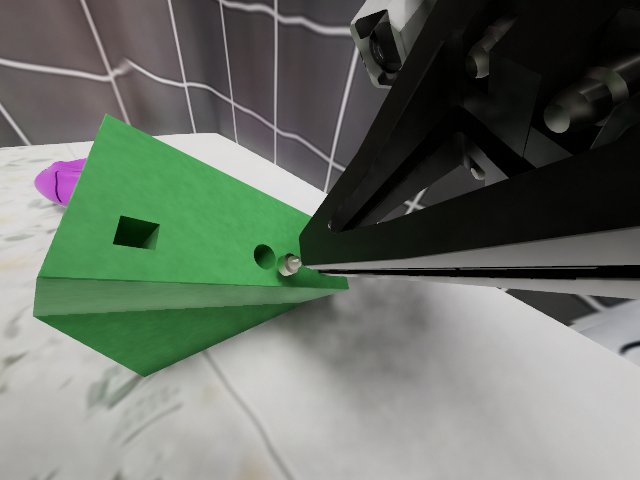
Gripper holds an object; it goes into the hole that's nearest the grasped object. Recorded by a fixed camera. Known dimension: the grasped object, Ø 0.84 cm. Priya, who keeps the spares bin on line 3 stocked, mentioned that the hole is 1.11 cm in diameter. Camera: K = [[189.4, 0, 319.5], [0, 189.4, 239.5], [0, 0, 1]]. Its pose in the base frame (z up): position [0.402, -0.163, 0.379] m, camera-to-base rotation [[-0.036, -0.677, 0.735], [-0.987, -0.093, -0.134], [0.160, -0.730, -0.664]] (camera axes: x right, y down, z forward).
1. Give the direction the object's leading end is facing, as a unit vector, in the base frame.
[0.20, 0.68, -0.70]
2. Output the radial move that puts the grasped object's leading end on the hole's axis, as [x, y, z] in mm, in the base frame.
[2.3, 4.8, 4.9]
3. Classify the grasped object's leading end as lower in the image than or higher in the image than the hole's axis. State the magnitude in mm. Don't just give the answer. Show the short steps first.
Leading end at (284, 265), hole at (265, 256)
Gap along the axis ≈ 5.4 mm
Pushed straight in, it lands at (276, 269)
Its miss has a component of 16.0 px down in the image
Scale that way ≈ 2.37 px/mm
Offset = 16.0 / 2.37 = 6.8 mm
Answer: Lower, 6.8 mm
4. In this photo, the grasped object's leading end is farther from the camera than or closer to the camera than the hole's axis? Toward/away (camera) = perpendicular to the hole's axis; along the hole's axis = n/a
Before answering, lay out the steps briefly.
Leading end at (284, 265), hole at (265, 256)
Gap along the axis ≈ 5.4 mm
Pushed straight in, it lands at (276, 269)
Its miss has a component of 4.6 px farther from the camera
Scale that way ≈ 1.78 px/mm
Offset = 4.6 / 1.78 = 2.6 mm
Answer: Farther
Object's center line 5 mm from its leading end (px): (293, 262)
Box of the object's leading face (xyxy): [277, 255, 292, 275]
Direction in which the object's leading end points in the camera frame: [-0.79, 0.31, 0.52]
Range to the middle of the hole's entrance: 8.2 cm
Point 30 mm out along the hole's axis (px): (322, 228)
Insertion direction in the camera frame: [-0.78, 0.36, 0.51]
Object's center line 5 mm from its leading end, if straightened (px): (293, 262)
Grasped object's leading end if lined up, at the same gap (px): (273, 252)
